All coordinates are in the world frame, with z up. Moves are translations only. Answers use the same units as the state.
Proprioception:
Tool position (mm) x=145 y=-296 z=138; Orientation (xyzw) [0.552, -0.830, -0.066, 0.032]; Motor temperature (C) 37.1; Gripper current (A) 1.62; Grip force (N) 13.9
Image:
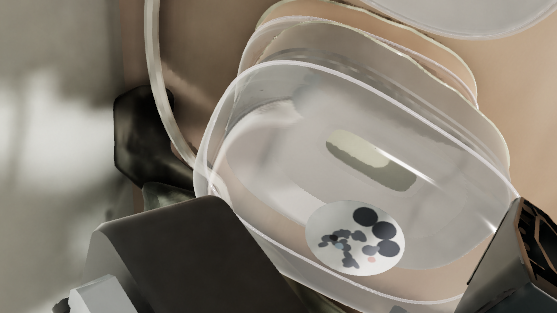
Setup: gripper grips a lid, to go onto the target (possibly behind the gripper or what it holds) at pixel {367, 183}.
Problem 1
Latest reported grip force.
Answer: 13.9 N
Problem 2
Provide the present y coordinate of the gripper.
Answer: -296 mm
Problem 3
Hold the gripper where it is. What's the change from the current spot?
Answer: x=0 y=0 z=0
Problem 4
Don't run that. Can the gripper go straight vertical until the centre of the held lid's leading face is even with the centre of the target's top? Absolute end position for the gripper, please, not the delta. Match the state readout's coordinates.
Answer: x=145 y=-296 z=121
